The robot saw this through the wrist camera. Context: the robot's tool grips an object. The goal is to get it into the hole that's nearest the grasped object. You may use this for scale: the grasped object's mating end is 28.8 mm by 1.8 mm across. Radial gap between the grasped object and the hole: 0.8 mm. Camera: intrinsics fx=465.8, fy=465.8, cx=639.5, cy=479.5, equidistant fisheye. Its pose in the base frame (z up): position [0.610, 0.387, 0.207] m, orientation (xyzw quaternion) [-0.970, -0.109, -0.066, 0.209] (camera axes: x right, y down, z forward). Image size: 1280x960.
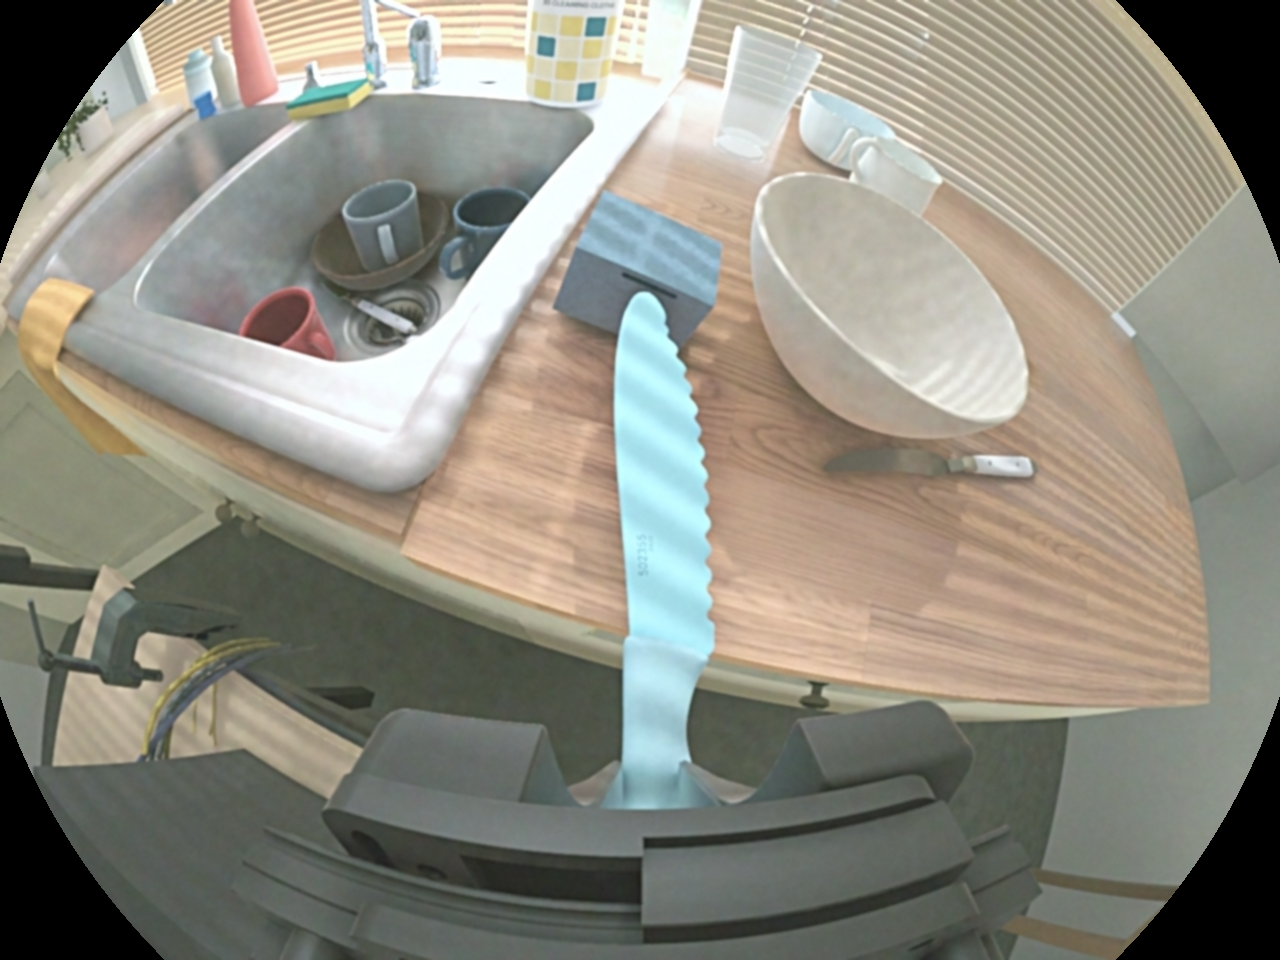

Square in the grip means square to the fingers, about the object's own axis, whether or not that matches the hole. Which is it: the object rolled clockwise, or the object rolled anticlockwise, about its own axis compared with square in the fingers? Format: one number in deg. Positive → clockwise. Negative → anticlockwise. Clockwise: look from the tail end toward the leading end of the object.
+22

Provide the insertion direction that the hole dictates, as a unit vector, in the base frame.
[0.00, 1.00, 0.00]

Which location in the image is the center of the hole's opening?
(649, 285)

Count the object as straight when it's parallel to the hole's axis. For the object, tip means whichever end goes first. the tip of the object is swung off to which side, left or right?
left

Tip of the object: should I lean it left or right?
Right.

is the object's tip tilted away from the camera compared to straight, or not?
no

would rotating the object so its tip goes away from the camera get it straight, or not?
yes

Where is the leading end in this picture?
(646, 293)

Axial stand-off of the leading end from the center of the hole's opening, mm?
6 mm

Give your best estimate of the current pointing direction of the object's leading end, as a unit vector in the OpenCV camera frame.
[-0.02, -0.93, 0.36]

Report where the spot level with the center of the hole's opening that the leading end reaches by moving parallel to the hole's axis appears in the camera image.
(648, 285)

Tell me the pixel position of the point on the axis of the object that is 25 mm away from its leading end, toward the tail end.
(647, 332)

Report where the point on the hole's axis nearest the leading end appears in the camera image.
(647, 293)

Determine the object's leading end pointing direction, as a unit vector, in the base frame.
[-0.21, 0.98, 0.04]
